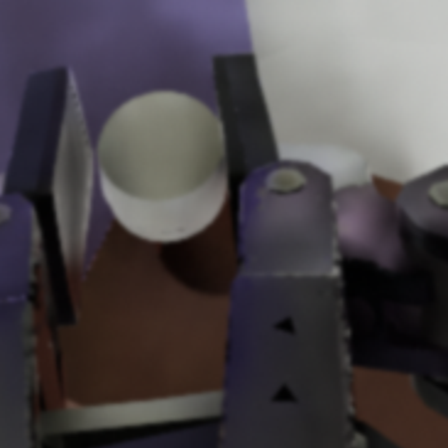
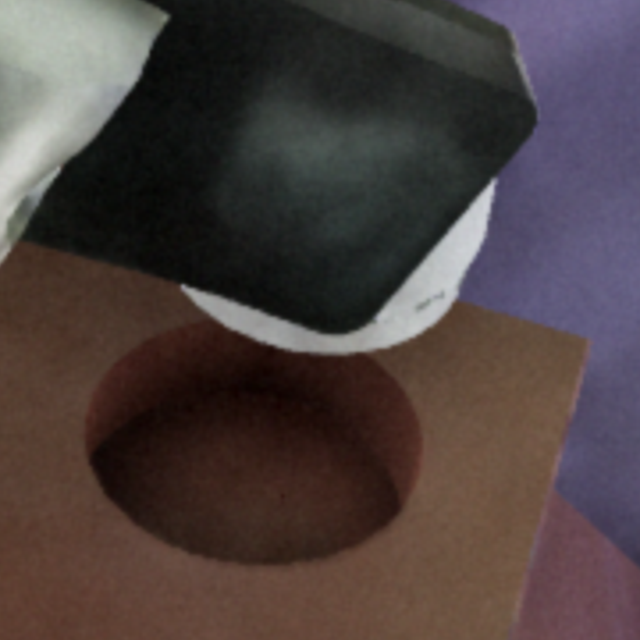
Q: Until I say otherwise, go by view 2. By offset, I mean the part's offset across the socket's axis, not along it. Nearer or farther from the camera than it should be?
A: farther
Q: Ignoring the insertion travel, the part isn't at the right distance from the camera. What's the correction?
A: Bring it closer to the camera.
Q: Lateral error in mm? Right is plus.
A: 1 mm
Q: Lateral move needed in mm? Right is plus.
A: -1 mm
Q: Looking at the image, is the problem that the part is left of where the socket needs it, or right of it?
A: It's right of it.
